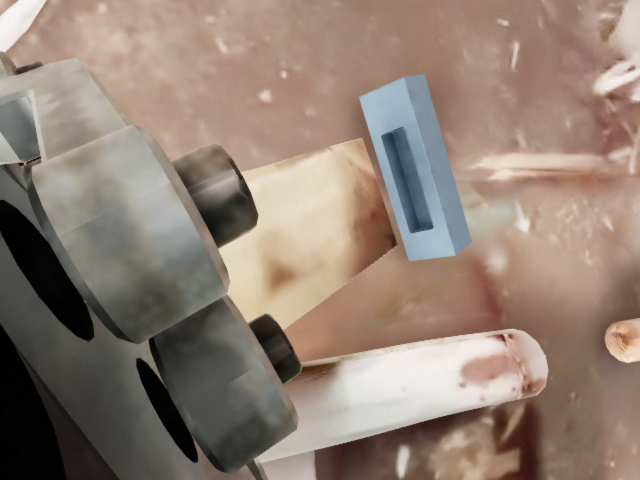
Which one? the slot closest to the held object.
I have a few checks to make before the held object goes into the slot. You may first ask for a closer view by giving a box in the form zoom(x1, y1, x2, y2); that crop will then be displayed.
zoom(120, 0, 440, 320)
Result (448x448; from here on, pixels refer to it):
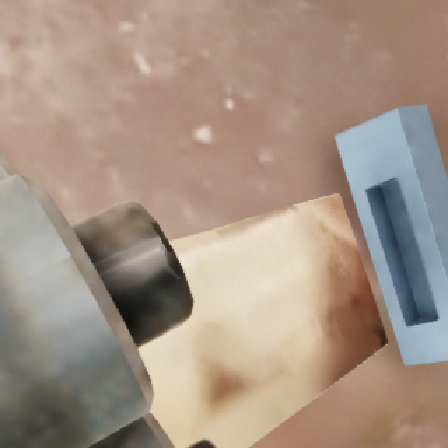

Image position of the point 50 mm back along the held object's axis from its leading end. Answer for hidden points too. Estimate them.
(280, 306)

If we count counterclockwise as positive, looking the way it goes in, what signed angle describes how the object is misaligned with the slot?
2°

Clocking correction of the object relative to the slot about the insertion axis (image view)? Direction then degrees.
CW 2 deg

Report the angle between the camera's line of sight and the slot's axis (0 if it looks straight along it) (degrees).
31°

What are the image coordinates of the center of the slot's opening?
(402, 254)

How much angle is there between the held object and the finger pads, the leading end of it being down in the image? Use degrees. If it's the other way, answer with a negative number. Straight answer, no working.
14

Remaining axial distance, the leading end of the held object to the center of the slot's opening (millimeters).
36.0 mm

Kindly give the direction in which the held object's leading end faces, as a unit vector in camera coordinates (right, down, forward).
[0.53, -0.28, 0.80]

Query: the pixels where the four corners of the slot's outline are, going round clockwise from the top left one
(364, 188), (397, 176), (440, 321), (406, 327)

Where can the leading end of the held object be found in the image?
(350, 273)

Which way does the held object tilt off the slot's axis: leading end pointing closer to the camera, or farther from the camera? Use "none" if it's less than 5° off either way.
farther

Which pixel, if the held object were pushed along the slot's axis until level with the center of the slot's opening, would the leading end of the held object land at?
(397, 252)

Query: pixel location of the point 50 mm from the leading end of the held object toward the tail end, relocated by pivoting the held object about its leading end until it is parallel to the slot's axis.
(266, 311)
